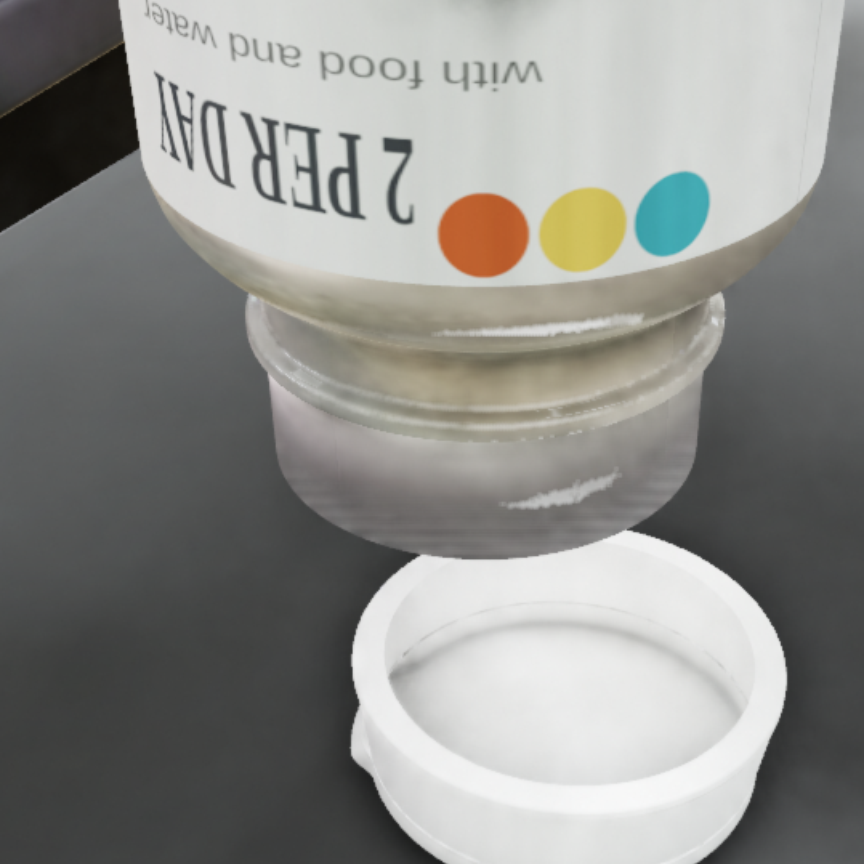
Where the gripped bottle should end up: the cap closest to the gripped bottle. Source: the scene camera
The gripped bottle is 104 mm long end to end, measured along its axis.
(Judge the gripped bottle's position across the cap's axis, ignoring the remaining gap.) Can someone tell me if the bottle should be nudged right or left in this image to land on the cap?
It should be nudged right.

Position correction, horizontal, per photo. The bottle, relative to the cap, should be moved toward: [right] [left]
Right

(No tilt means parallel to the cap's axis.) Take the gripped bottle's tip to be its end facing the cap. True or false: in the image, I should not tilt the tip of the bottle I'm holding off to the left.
False

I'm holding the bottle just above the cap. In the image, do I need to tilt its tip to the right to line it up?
No

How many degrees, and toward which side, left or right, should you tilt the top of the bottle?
2 degrees, right

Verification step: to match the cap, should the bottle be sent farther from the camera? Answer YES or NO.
YES
